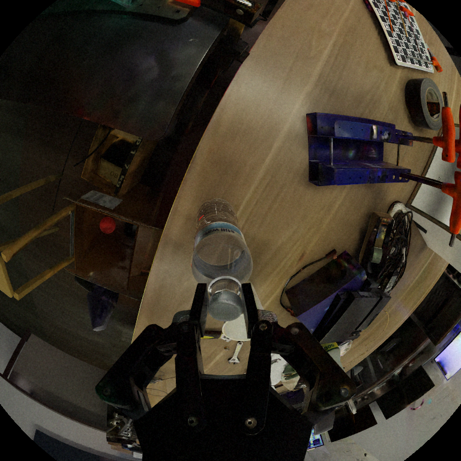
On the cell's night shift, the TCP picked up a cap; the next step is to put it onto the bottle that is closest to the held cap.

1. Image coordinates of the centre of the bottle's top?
x=225, y=297

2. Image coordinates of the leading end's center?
x=225, y=302

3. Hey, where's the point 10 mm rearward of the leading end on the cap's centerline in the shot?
x=225, y=311

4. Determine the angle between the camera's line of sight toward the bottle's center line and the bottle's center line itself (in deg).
45.8

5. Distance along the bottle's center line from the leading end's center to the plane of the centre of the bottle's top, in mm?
8.0 mm

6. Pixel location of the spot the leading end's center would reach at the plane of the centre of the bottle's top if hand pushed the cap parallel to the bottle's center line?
x=224, y=295

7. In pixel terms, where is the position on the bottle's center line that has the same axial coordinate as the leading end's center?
x=225, y=304
